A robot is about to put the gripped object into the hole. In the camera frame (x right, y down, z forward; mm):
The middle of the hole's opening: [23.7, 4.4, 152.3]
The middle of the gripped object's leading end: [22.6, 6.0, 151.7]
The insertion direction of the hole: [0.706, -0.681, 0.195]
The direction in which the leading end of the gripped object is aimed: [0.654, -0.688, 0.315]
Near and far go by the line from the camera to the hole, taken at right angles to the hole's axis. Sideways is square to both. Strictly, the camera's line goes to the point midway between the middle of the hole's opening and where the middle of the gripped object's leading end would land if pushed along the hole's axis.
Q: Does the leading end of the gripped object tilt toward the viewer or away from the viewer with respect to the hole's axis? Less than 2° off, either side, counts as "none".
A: away
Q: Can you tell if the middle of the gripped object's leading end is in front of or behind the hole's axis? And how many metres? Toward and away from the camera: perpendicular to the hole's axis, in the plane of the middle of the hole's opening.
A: 0.000 m
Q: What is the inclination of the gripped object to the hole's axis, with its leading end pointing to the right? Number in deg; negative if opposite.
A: -3
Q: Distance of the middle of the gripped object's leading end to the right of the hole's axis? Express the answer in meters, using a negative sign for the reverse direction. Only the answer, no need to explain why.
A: 0.000
